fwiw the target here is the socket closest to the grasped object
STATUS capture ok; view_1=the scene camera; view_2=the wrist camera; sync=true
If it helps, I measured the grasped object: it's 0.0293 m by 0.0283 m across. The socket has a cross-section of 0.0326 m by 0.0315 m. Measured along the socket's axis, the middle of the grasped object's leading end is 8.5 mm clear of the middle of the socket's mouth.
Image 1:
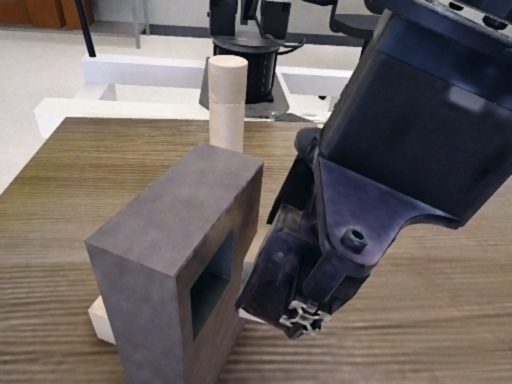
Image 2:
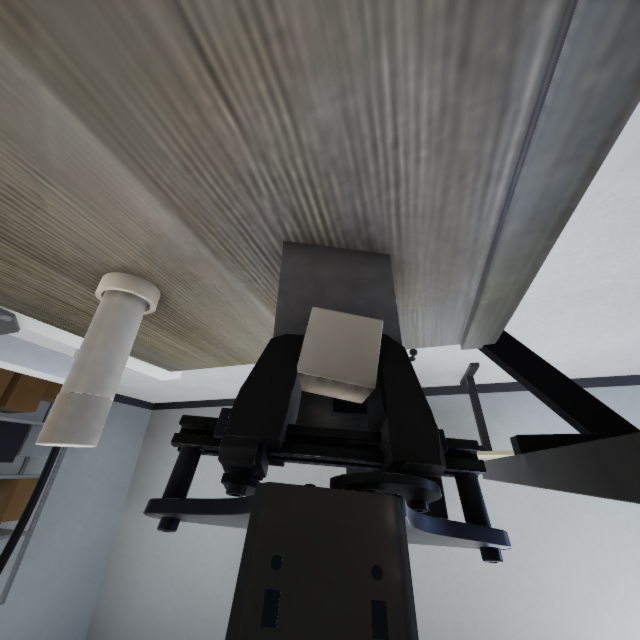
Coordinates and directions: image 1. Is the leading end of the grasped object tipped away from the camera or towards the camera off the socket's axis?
towards

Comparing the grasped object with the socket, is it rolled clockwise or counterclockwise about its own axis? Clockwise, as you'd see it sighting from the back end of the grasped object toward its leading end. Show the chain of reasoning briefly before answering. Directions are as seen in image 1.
Across its leading end, its midline runs from [247, 292] to [253, 238]
Matched to the socket, that would run from [249, 288] to [251, 242]
So it's rolled about 11° clockwise
Final answer: clockwise

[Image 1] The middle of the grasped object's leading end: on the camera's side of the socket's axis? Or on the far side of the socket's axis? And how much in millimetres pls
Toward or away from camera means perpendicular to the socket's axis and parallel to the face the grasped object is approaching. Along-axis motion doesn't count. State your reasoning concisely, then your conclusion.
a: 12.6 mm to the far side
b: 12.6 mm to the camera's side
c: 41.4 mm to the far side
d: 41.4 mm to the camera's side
Image 1: leading end at [250, 266], socket at [213, 283]
Image 2: leading end at [335, 367], socket at [364, 381]
Let g be the gap along the axis, d the offset away from image 1's camera, and s the offset downward in image 1
s ≈ -11.2 mm
In image 1 it looks 11.7 mm out along the axis: 0.96 g + 0.29 d + 0.01 s = 11.7
In image 2 it looks -13.5 mm across the axis (down is positive): -1.0 d + 0.08 s = -13.5
Solving: g = 8.5 mm, d = 12.6 mm
Final answer: a

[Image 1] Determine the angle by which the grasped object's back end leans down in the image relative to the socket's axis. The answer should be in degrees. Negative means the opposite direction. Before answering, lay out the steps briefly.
Leading end at [250, 266]
10 mm back along its center line: [273, 272]
If it were straight, that would be at [272, 275]
The difference has a component of 3.1 px up in the image
At about 2.48 px/mm, that's 3.1 / 2.48 = 1.2 mm
Its back end leans asin(1.2 / 10) = 7° that way, so its leading end points down in the image
Final answer: -7

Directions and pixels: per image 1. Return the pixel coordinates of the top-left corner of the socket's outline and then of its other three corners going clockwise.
[233, 227], [230, 279], [193, 342], [189, 289]

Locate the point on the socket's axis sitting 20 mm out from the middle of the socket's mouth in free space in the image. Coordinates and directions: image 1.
[262, 302]

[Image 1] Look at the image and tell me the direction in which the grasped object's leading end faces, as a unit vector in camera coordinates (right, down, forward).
[-0.97, -0.18, 0.18]

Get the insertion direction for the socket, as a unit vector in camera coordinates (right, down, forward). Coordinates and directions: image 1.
[-0.92, -0.28, 0.26]

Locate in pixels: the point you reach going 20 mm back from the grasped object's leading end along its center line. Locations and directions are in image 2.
[339, 353]

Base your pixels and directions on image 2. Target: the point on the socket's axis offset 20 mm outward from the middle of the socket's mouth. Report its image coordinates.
[377, 369]

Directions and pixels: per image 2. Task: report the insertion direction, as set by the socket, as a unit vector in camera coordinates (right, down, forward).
[-0.16, 0.47, 0.87]

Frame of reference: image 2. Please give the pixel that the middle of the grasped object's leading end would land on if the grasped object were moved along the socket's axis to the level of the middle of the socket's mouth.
[332, 373]

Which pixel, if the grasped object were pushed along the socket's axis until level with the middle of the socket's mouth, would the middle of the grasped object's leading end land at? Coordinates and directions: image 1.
[231, 260]

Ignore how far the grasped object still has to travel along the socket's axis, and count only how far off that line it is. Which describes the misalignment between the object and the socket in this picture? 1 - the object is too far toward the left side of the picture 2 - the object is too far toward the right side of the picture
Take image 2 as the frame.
1

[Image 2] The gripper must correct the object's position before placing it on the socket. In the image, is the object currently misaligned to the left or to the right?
To the left
